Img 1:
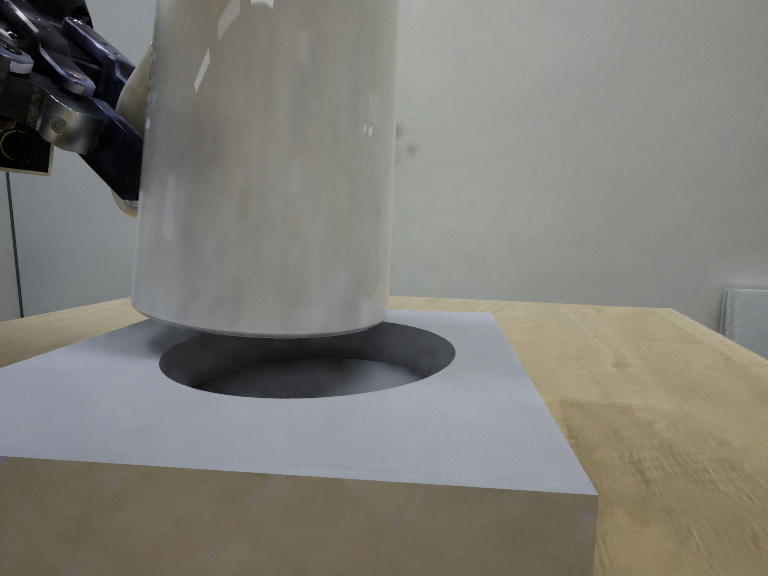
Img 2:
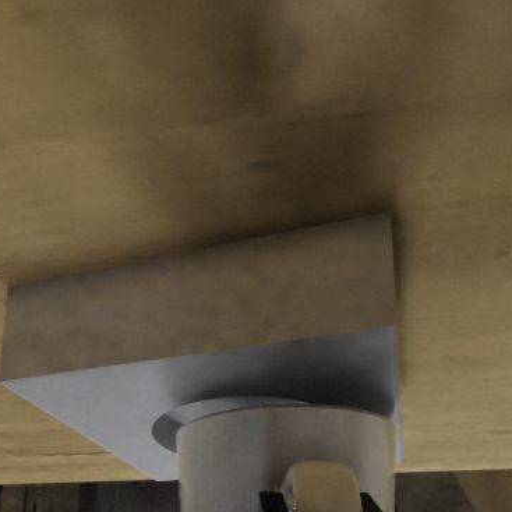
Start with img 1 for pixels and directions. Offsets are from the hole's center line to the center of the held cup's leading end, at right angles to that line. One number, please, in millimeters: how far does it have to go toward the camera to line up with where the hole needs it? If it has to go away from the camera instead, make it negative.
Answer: +26.0 mm

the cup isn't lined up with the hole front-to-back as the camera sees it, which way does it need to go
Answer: forward, toward the camera

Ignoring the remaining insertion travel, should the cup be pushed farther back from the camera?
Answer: No.

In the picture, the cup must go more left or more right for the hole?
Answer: More right

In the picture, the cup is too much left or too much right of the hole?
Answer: Too much left

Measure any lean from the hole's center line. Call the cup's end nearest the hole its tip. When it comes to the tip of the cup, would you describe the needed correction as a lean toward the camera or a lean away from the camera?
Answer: Toward

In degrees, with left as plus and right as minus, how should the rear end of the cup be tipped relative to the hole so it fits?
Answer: +5°

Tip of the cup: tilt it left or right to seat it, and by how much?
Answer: Right by 5°

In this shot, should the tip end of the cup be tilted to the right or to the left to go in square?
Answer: It should be tilted to the right.
